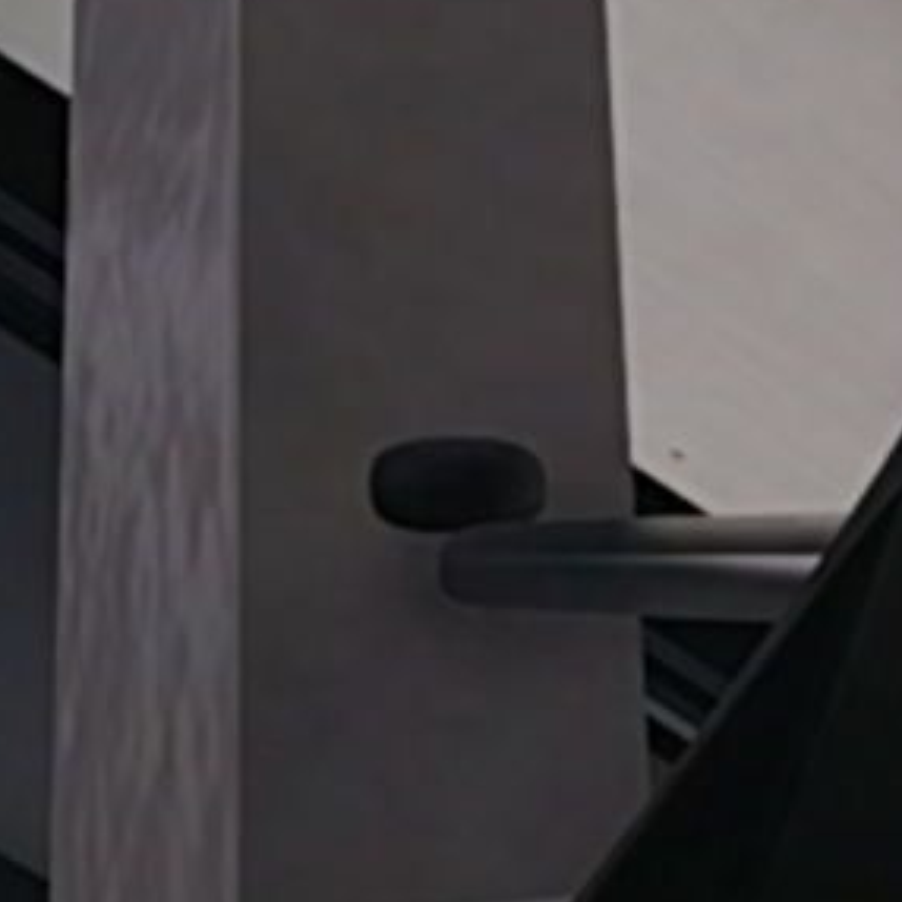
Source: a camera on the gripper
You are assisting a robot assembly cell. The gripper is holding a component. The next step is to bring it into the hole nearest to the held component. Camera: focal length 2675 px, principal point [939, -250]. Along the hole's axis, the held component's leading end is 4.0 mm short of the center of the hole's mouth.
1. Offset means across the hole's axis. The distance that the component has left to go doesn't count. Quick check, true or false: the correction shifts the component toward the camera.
False
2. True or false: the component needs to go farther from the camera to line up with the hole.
True
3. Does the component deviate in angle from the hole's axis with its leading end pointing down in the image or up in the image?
up
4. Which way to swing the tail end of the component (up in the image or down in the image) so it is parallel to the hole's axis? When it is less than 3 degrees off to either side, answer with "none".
up
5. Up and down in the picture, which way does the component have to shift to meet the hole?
Up
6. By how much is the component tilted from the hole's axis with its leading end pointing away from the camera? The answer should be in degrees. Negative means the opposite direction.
9
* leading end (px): [503, 564]
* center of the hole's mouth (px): [459, 484]
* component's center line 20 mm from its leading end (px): [621, 563]
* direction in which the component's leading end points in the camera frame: [-0.47, 0.26, 0.84]
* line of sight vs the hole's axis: 27 degrees
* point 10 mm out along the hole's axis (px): [530, 456]
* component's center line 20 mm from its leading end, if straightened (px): [661, 511]
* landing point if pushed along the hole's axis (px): [474, 574]
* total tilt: 11 degrees
